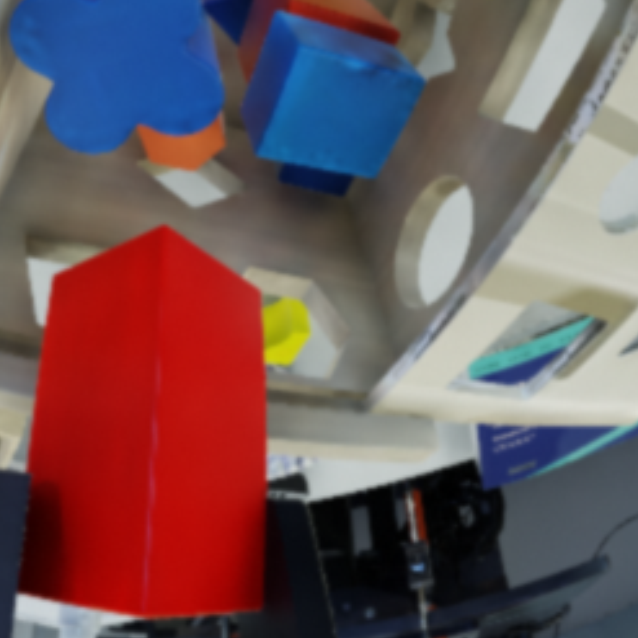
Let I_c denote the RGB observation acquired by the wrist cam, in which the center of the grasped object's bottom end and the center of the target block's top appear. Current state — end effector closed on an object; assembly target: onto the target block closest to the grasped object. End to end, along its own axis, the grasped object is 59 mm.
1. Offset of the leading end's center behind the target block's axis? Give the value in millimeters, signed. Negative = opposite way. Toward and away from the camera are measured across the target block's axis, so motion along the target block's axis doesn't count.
-8.3
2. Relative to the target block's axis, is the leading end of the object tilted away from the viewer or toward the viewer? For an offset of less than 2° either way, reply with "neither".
Toward
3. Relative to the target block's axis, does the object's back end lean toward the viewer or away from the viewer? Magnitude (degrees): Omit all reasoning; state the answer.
14° away
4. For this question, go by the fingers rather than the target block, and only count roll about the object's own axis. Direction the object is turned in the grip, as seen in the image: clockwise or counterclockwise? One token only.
clockwise
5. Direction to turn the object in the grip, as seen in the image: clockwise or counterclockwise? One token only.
counterclockwise
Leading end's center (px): (157, 281)
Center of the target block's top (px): (181, 136)
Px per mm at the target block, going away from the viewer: 2.9
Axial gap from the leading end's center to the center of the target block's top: 67.3 mm
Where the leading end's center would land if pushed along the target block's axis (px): (170, 111)
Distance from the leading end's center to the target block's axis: 9.0 mm
